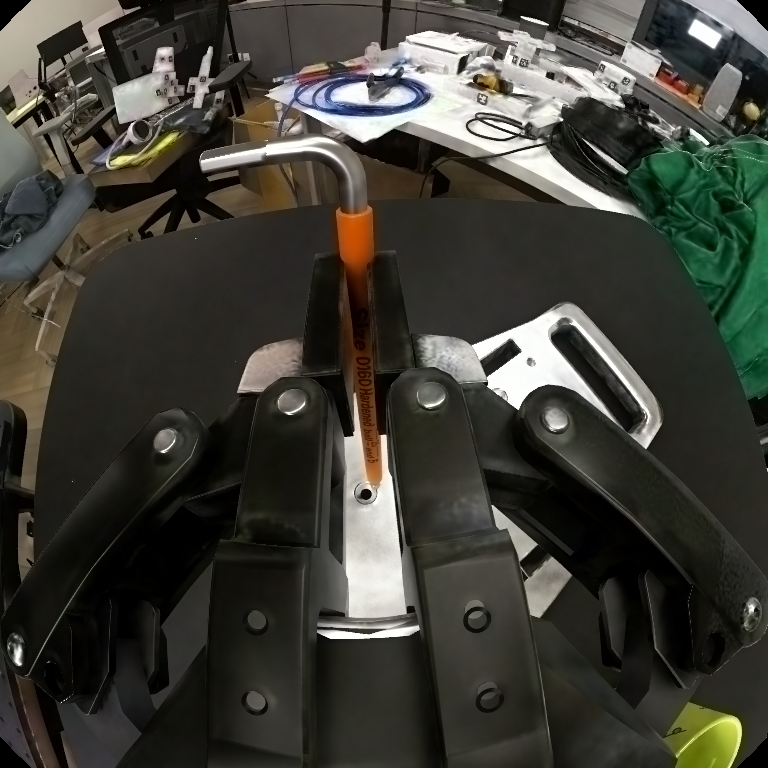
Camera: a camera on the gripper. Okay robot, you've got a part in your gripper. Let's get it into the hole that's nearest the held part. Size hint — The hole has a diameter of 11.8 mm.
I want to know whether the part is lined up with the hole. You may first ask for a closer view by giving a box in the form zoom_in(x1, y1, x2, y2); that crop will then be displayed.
zoom_in(320, 430, 420, 530)
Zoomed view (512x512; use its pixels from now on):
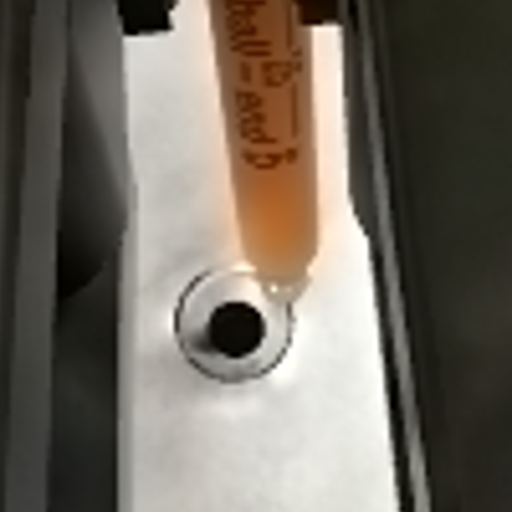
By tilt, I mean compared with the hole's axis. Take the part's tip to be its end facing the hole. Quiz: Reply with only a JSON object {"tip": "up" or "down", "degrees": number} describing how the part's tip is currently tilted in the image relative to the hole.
{"tip": "down", "degrees": 15}
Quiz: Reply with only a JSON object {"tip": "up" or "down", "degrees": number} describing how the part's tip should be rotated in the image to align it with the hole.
{"tip": "up", "degrees": 15}
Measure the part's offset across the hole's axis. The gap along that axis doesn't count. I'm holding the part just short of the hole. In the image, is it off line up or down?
up
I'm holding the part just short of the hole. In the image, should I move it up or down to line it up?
down
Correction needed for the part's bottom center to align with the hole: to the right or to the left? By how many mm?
5.3 mm left
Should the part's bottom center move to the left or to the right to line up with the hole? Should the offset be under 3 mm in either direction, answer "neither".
left
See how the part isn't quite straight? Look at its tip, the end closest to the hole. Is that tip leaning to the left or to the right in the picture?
Right
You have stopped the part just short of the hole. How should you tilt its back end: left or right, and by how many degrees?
Right, 2°
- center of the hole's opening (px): (234, 322)
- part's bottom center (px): (284, 286)
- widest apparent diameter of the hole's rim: 110 px
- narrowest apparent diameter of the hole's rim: 107 px
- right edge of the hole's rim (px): (289, 323)
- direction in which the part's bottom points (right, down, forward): [0.02, 0.63, 0.78]
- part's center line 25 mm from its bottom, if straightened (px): (284, 249)
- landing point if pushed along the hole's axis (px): (284, 304)
